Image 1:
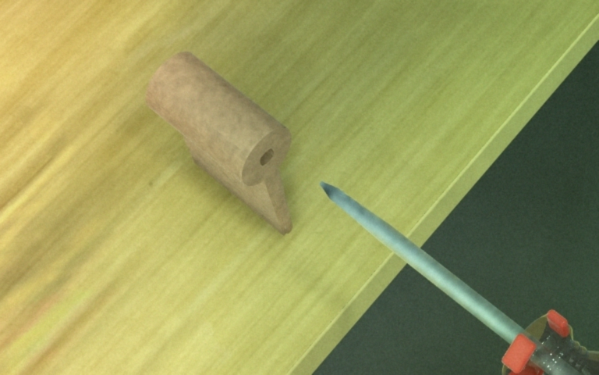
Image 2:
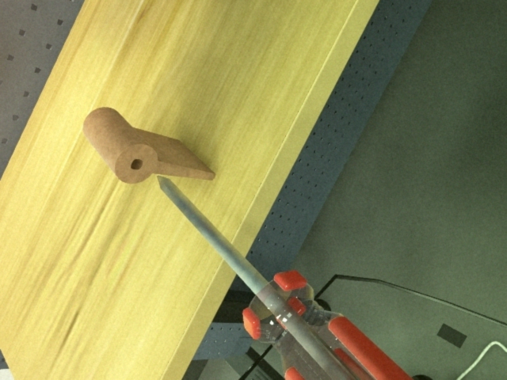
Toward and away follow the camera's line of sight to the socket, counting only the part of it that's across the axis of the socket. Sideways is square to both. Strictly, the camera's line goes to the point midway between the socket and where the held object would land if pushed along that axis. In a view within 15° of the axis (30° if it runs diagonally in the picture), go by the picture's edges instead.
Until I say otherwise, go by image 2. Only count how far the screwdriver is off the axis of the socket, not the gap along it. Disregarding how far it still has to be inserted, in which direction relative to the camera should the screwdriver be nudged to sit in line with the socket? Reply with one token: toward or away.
away
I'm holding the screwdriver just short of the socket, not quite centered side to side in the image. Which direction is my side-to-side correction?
Leftward.
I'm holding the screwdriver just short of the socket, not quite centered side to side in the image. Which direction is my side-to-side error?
Rightward.
